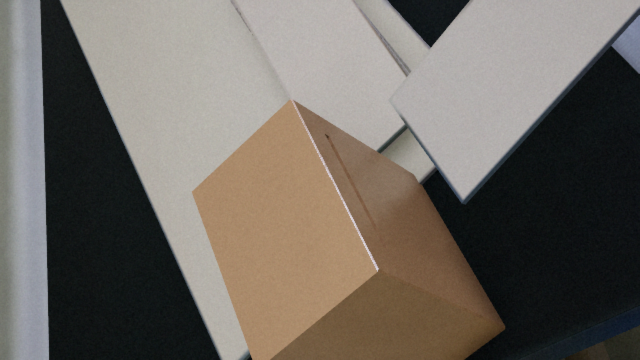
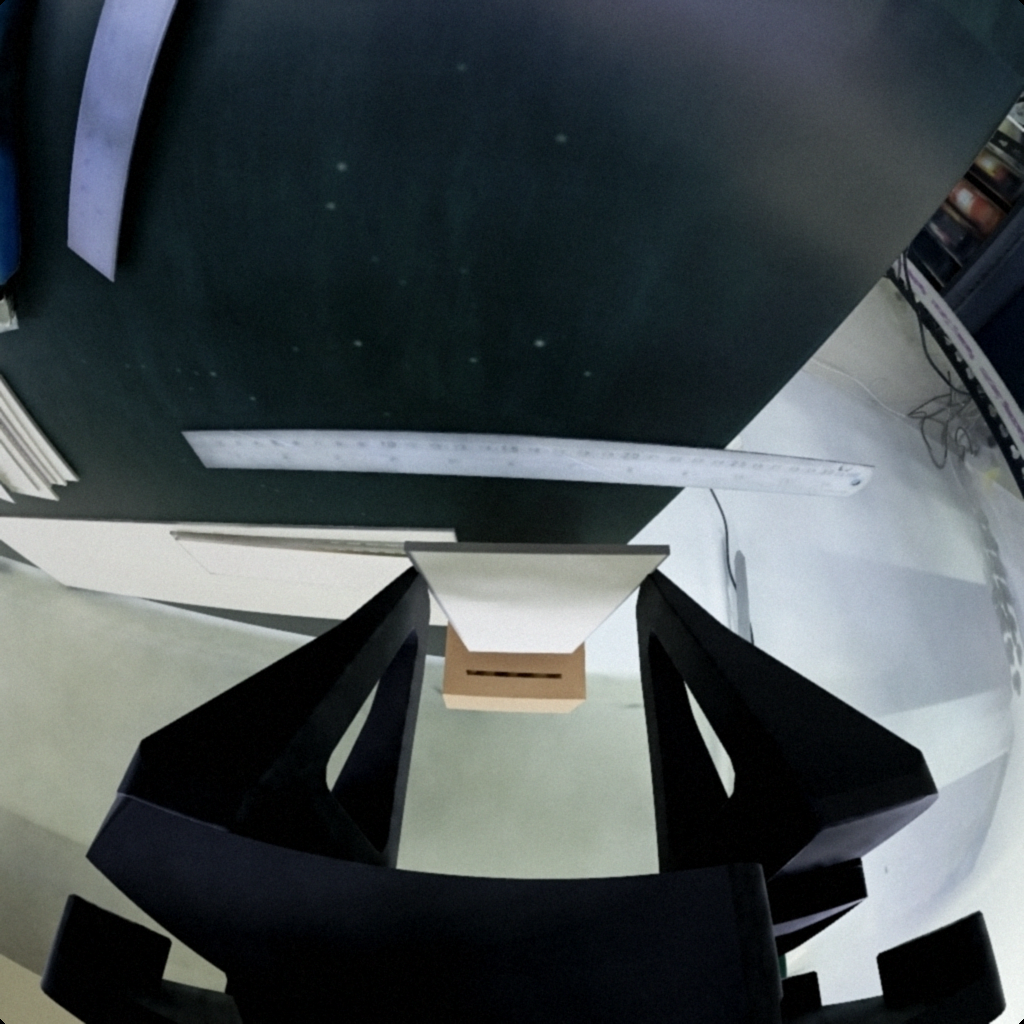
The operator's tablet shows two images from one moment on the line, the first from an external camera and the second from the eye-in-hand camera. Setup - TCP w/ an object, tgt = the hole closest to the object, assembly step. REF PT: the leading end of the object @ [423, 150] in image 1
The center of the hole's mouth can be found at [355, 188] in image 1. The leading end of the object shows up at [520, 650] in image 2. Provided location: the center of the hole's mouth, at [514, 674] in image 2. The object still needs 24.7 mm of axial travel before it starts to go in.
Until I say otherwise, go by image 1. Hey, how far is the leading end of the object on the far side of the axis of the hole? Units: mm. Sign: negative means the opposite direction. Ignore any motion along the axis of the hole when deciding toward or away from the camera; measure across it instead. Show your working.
Image 1: leading end at [423, 150], hole at [355, 188]
Image 2: leading end at [520, 650], hole at [514, 674]
Let g be the gap along the axis, d the offset away from image 1's camera, and s the offset downward in image 1
s ≈ 5.1 mm
In image 1 it looks 25.1 mm out along the axis: 0.96 g + 0.3 d = 25.1
In image 2 it looks -1.5 mm across the axis (right is positive): -0.84 d + 0.54 s = -1.5
Solving: g = 24.6 mm, d = 5.1 mm
Answer: 5.1
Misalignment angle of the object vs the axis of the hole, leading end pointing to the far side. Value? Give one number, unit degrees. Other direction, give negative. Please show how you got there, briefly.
If it were straight, the object would be seen about 78° from end-on
It's seen about 74° from end-on
Its tail end leans 78 - 74 = 4° to the near side, so its leading end points to the far side
Answer: 4
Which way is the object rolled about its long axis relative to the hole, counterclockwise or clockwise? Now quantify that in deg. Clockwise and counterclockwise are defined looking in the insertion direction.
counterclockwise, 1°
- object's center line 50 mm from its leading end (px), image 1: [527, 30]
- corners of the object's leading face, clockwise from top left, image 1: [386, 101], [390, 103], [465, 204], [461, 203]
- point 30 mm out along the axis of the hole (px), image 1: [423, 129]
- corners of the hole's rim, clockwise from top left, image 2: [466, 669], [561, 673], [561, 678], [466, 674]
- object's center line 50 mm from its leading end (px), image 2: [523, 636]
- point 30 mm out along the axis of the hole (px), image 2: [519, 661]
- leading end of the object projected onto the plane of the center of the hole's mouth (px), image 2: [516, 662]
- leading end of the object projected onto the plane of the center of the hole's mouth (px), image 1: [368, 197]
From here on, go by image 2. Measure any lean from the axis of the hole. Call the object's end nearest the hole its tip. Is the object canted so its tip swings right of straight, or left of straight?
Right
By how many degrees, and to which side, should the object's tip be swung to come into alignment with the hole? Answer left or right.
4 degrees, left
